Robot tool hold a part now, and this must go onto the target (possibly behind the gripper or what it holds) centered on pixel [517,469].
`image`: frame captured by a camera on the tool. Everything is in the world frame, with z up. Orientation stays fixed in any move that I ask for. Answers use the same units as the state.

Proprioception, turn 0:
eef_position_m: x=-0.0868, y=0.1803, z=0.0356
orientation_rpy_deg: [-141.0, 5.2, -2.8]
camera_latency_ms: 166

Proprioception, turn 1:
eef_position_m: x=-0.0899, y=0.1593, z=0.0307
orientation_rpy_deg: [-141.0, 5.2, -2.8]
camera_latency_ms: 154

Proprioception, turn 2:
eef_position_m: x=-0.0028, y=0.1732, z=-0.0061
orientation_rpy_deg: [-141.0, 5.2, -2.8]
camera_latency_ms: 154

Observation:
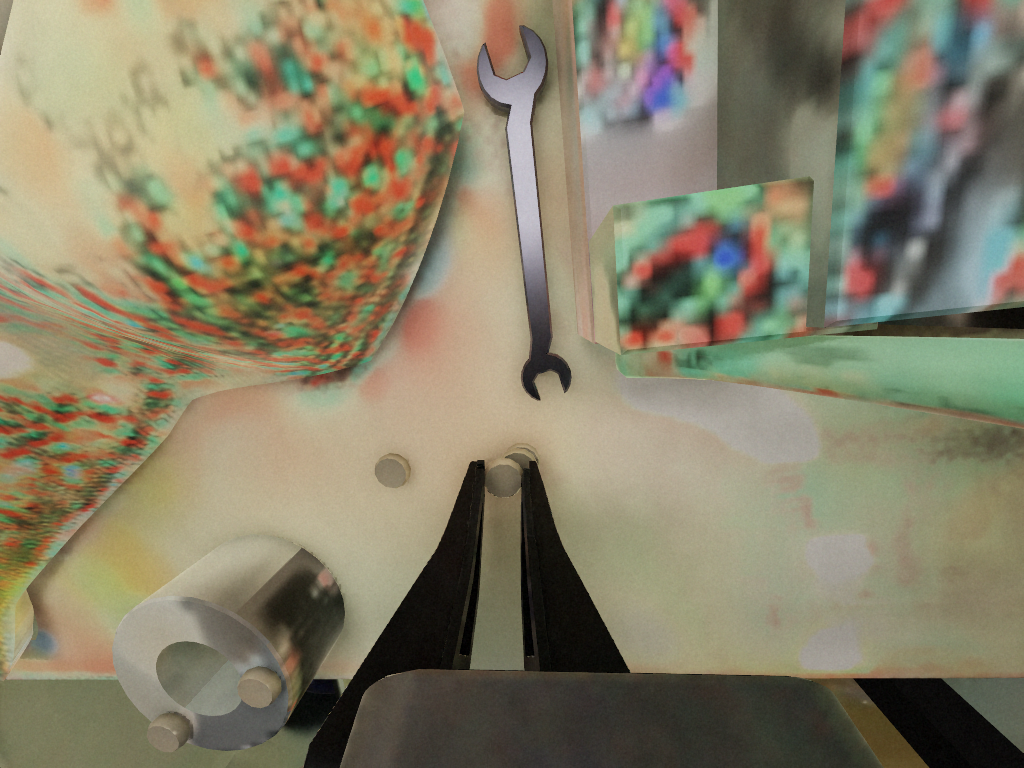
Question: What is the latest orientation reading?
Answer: [-141.0, 5.2, -2.8]

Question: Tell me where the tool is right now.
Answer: x=-0.0028, y=0.1732, z=-0.0061

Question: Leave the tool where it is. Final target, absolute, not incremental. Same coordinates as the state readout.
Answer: x=-0.0028, y=0.1732, z=-0.0061

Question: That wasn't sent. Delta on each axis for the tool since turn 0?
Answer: x=0.0840, y=-0.0071, z=-0.0417
